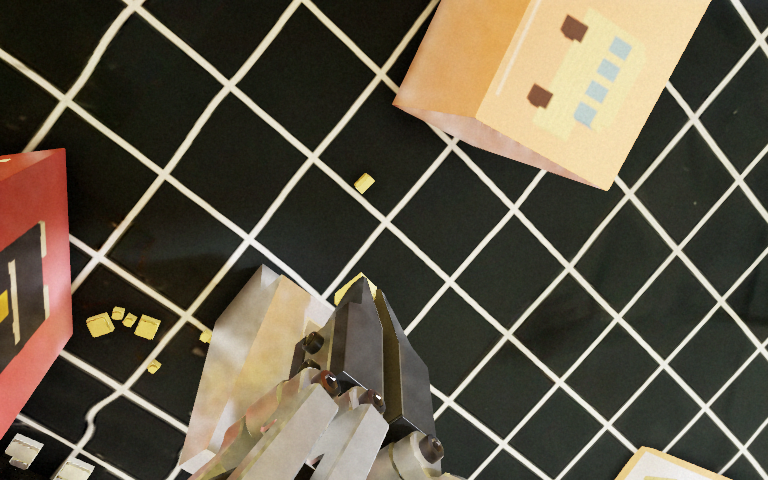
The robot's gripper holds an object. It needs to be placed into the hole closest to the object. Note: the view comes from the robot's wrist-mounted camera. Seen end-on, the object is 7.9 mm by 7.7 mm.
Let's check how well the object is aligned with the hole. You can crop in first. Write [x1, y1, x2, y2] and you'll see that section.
[270, 260, 400, 390]
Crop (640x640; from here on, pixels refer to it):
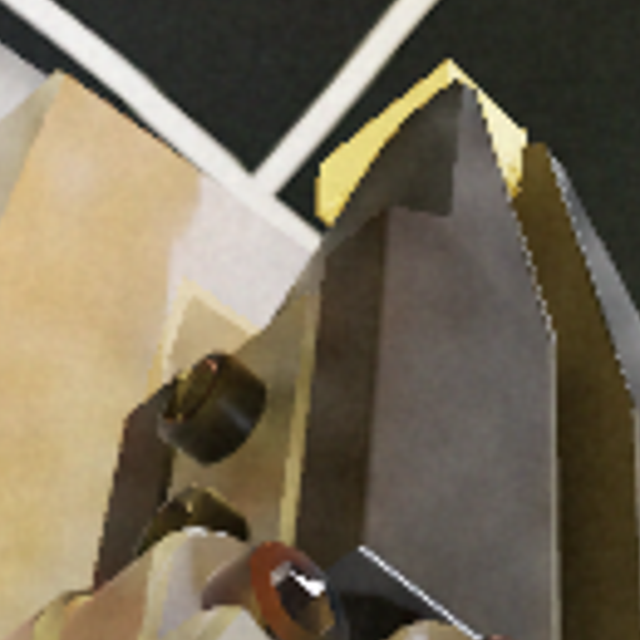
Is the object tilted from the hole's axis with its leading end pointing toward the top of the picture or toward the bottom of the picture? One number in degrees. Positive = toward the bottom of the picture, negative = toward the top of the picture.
+3
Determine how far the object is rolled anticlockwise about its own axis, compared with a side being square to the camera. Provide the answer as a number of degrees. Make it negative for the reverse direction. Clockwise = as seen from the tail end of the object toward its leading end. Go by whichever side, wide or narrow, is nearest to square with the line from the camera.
+25
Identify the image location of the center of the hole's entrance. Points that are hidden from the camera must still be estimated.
[228, 385]
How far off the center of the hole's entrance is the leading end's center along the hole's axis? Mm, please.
18.2 mm
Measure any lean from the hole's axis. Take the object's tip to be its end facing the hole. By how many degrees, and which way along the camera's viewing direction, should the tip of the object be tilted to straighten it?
18° away from the camera
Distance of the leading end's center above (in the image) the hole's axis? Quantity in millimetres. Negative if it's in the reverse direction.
+3.4
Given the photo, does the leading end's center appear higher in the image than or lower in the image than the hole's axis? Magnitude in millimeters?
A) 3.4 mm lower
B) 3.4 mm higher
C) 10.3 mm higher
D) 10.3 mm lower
B
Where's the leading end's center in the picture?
[358, 231]
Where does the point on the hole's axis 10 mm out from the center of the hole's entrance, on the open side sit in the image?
[316, 323]
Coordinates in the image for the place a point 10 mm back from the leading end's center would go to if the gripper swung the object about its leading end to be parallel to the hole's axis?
[456, 160]
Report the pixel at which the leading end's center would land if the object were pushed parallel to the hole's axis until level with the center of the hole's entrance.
[196, 349]
